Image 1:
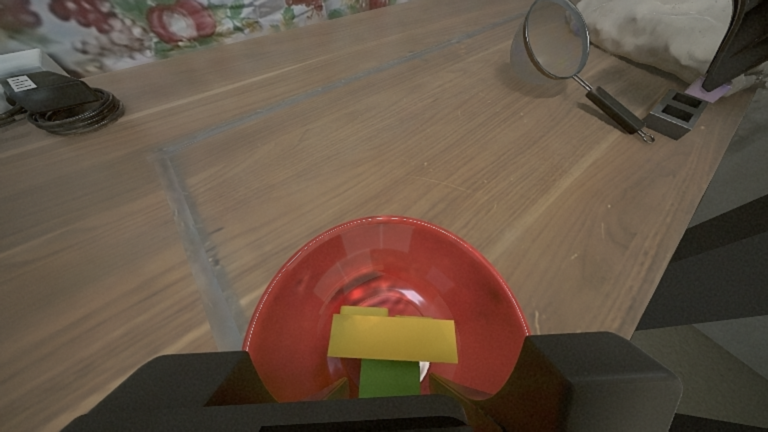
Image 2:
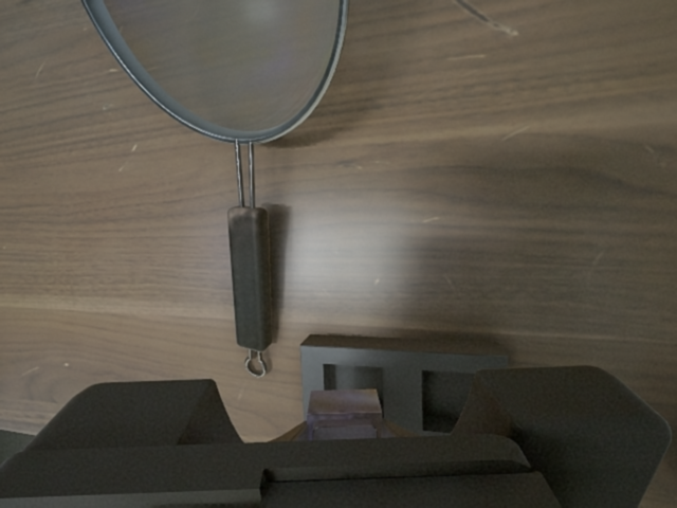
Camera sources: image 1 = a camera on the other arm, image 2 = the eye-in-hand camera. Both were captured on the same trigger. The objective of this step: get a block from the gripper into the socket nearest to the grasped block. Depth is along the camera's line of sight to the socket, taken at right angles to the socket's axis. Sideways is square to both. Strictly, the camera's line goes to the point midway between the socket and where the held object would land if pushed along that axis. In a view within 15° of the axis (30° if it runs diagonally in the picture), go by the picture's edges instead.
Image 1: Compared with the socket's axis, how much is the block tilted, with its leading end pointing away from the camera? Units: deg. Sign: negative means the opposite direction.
-14
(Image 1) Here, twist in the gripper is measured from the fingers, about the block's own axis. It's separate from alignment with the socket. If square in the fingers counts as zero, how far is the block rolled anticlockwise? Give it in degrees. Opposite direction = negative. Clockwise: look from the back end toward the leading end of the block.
-1
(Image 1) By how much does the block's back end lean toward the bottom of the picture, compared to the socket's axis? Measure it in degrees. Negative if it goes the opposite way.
-1
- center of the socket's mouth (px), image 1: (677, 113)
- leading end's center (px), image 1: (697, 96)
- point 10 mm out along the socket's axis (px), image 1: (685, 106)
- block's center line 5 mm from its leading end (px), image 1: (701, 92)
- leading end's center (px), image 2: (343, 420)
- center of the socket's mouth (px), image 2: (353, 394)
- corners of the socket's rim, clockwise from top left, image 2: (322, 363), (382, 367), (384, 426), (325, 420)
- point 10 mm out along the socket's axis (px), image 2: (349, 404)
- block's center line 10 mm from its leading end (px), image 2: (344, 434)
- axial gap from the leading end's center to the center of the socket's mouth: 23.9 mm
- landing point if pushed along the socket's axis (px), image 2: (353, 395)
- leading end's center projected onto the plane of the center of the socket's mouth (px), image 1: (677, 113)
